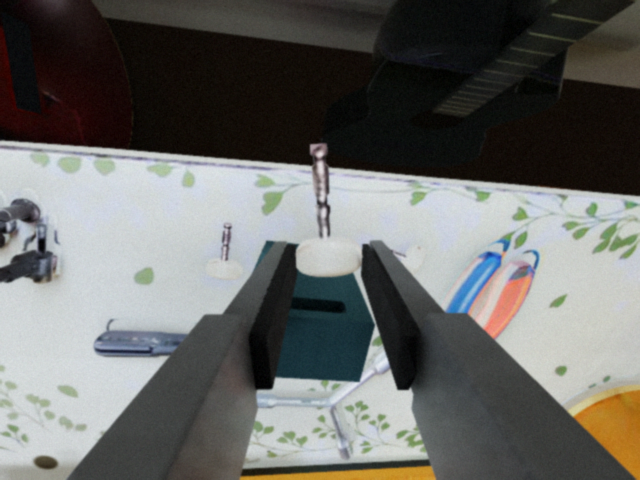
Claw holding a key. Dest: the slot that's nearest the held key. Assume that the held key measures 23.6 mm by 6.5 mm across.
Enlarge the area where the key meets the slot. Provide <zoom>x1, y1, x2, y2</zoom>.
<zoom>160, 80, 480, 400</zoom>
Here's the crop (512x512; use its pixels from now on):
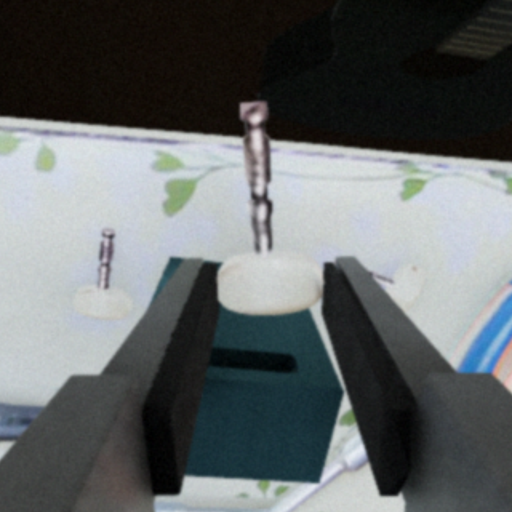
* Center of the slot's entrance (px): [249, 359]

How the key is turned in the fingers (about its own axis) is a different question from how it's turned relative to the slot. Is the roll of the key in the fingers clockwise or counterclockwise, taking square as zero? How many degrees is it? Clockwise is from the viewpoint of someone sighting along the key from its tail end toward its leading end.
0 deg
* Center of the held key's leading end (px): [271, 310]
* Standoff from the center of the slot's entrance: 1.89 cm

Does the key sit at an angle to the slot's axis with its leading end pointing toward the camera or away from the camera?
Away

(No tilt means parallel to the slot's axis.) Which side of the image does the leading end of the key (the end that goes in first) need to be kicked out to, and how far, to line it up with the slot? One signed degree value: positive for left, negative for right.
12°

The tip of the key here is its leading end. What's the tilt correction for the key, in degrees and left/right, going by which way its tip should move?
12° left
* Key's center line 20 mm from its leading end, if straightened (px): [287, 225]
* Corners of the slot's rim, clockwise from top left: [201, 345], [294, 354], [299, 374], [198, 365]

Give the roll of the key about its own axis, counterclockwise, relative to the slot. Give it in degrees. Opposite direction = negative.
-5

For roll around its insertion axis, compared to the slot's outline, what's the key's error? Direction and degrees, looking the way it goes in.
Clockwise 5°
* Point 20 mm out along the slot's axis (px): [260, 290]

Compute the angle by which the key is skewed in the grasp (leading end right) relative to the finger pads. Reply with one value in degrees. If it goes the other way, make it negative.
3
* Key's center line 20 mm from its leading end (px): [266, 225]

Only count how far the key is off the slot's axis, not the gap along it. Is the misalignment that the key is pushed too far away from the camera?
No
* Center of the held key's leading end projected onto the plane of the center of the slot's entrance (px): [259, 379]
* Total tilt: 13 deg
